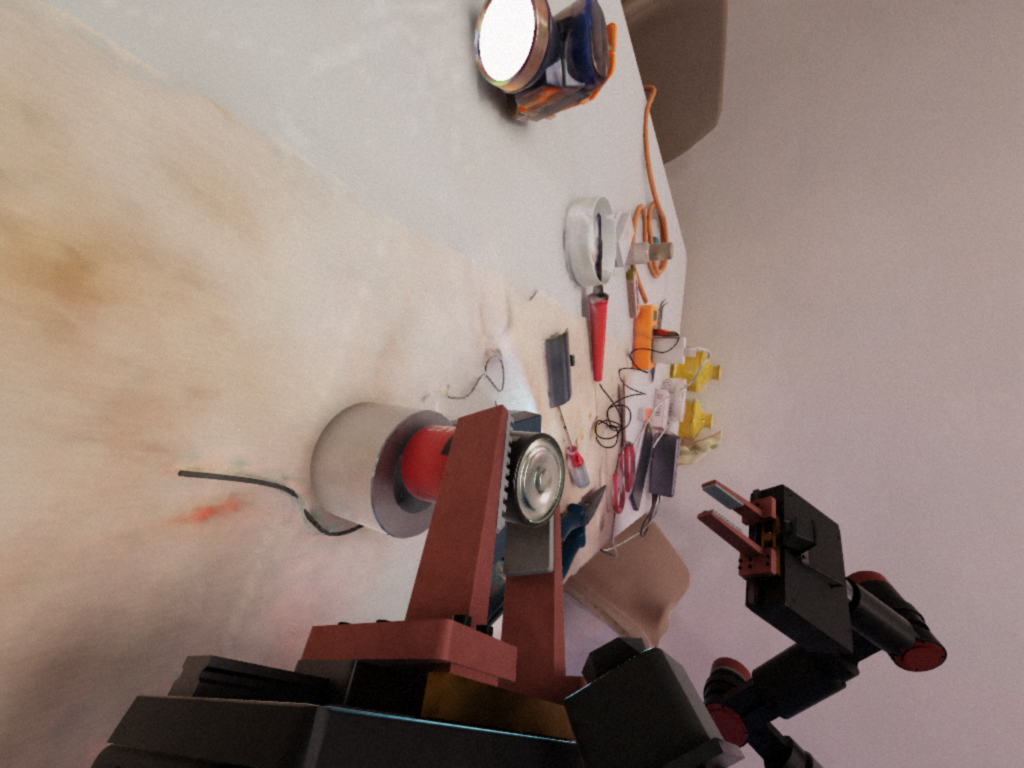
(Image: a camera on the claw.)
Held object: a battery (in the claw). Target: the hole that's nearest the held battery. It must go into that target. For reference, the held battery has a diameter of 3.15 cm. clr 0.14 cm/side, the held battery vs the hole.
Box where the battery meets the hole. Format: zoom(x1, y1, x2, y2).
zoom(290, 300, 600, 610)
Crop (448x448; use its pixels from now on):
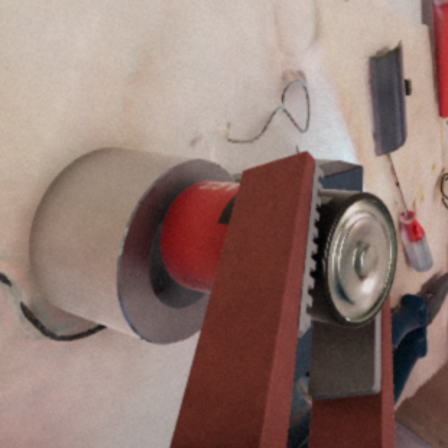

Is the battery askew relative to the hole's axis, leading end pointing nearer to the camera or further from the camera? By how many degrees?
10° further

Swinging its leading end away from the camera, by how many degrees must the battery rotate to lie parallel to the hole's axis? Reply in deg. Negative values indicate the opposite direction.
-10

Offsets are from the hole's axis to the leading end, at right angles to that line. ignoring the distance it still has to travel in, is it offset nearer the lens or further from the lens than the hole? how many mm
nearer the lens, 2.4 mm

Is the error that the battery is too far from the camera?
No

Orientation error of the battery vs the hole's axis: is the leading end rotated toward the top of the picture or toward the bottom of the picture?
down

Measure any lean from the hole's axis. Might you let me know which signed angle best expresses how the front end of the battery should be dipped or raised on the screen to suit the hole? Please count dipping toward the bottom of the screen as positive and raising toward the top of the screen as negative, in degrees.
-2°

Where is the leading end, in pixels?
[203, 234]

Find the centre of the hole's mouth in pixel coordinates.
[191, 250]

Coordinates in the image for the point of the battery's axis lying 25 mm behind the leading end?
[264, 243]

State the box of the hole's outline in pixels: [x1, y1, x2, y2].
[148, 194, 227, 308]

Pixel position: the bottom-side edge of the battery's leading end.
[189, 288]

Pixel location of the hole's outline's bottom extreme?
[175, 308]

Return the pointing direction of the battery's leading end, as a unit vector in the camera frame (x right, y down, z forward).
[-0.79, 0.02, 0.62]

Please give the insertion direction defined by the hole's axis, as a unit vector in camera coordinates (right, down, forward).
[-0.86, -0.08, 0.50]

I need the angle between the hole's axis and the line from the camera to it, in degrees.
50

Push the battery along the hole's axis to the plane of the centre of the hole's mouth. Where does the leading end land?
[191, 231]

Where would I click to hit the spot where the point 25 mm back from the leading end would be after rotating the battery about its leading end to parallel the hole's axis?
[272, 250]
